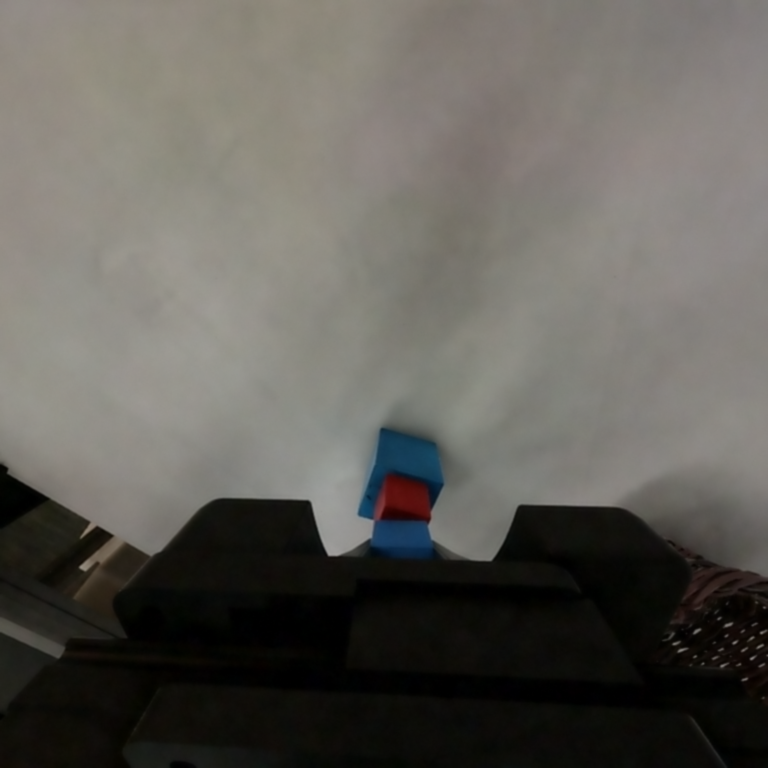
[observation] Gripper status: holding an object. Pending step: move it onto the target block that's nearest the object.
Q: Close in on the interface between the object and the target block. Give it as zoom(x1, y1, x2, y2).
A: zoom(330, 480, 450, 600)
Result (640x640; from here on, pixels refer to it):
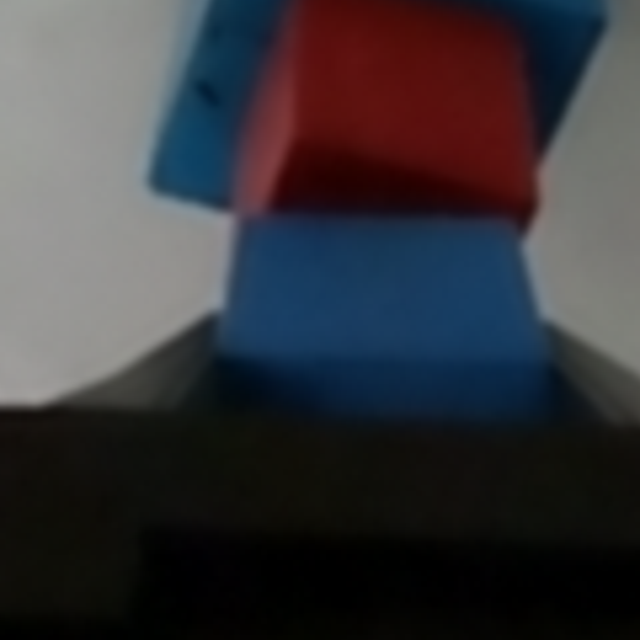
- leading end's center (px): (377, 357)
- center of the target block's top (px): (377, 266)
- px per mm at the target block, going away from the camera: 6.6
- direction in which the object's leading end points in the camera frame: [0.05, 0.07, 1.00]
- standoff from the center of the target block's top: 11 mm
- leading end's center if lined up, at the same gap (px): (377, 355)
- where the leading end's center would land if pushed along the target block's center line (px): (377, 267)

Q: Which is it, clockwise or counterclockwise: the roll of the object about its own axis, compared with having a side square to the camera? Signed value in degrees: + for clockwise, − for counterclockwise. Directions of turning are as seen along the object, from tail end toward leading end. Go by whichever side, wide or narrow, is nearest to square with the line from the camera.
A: +1

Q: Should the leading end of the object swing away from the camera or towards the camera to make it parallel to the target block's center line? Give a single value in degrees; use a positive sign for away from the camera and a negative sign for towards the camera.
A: -25

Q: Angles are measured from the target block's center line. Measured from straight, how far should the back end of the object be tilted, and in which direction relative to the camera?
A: 25°, away from the camera

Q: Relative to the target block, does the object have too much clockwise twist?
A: No.

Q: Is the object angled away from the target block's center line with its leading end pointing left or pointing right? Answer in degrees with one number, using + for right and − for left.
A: -1
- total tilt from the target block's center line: 25 deg
